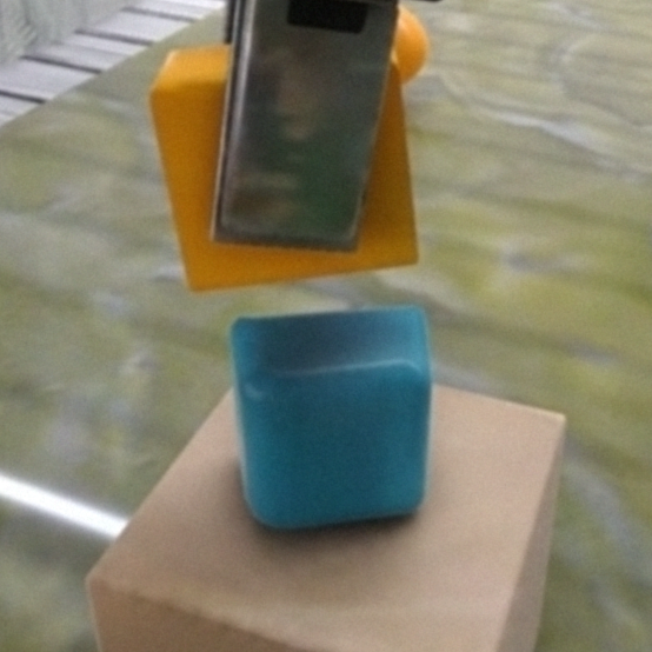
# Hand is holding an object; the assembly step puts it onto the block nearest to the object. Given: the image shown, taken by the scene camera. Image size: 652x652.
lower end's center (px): (306, 253)
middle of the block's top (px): (333, 341)
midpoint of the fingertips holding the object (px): (274, 210)
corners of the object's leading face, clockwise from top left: (204, 239), (409, 213), (421, 269), (190, 298)
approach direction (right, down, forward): [-0.03, 0.88, 0.48]
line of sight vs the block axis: 53 degrees
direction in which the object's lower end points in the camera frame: [0.10, 0.91, 0.40]
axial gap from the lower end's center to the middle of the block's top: 0.0109 m
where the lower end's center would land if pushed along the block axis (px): (308, 312)
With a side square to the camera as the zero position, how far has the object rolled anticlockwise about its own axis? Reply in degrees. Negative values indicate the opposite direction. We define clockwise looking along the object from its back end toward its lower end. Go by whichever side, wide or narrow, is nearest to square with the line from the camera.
-4
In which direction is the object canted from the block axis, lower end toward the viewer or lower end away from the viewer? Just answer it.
toward
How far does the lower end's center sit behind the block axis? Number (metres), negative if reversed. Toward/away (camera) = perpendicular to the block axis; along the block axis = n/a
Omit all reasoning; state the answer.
+0.0076
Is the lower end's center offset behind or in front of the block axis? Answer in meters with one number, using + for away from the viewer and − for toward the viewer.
+0.0076
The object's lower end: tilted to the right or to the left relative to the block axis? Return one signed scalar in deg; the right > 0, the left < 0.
+7
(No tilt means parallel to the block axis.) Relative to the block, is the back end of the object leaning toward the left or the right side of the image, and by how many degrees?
Toward the left side, 7 degrees
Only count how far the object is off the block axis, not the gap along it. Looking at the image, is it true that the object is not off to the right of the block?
Yes
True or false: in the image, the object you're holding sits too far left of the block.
True
